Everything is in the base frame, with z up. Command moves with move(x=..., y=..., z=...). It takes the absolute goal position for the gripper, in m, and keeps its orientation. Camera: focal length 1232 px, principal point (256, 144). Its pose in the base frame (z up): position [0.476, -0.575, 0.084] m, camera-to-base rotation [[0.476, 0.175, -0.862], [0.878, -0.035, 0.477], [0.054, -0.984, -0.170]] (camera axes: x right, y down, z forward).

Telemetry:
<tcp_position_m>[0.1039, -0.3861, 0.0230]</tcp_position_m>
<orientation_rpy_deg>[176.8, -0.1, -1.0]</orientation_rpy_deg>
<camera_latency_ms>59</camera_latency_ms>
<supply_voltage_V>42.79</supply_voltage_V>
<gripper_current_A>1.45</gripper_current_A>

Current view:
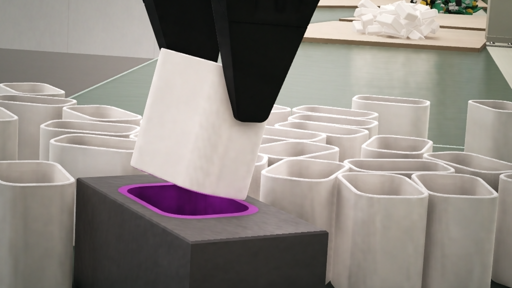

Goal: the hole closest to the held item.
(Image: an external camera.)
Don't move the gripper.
move(x=0.1039, y=-0.3861, z=0.0230)
